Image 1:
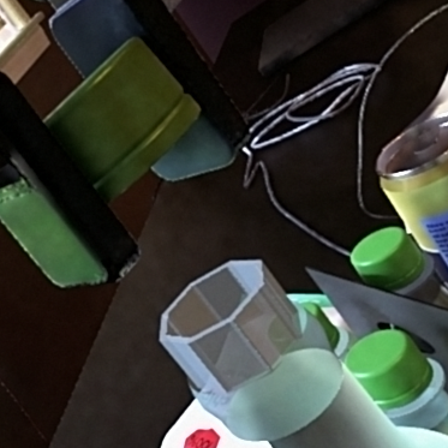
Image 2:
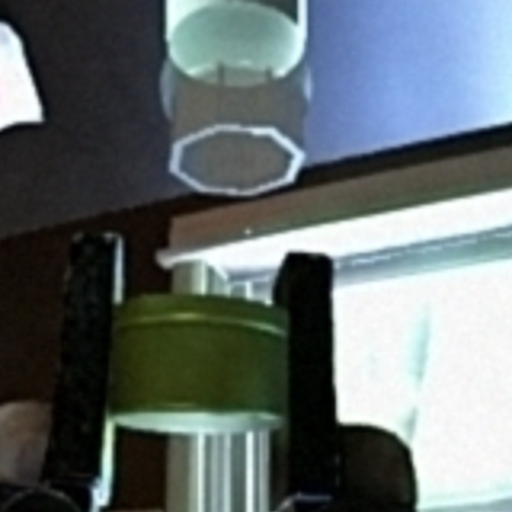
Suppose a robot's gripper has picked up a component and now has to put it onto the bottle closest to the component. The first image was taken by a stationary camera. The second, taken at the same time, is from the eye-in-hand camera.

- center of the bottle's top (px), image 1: (209, 300)
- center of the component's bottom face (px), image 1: (136, 165)
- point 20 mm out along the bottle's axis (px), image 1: (143, 215)
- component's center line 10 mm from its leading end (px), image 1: (97, 120)
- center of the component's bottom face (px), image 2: (199, 316)
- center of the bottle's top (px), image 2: (235, 162)
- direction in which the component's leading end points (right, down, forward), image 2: [0.03, -0.96, 0.28]
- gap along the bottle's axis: 27 mm
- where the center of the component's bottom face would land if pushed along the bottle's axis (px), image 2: (202, 162)
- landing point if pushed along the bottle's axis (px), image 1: (224, 280)
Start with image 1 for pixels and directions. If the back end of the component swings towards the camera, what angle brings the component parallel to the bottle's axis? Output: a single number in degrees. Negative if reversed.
+7.2
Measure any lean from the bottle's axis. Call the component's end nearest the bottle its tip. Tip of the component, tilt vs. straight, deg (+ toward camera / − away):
7.2°
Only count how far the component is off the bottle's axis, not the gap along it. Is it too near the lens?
No
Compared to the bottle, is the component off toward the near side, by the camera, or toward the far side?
Toward the far side, 3 mm.
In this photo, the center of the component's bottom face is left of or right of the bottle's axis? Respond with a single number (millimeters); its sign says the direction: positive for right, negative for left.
+4
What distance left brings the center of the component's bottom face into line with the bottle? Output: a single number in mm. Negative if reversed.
+4
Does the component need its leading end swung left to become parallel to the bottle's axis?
yes
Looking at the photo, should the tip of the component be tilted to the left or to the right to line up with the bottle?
To the left.
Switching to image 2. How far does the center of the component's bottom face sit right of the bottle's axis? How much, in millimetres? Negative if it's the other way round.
-5
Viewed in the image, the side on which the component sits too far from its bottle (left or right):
Left
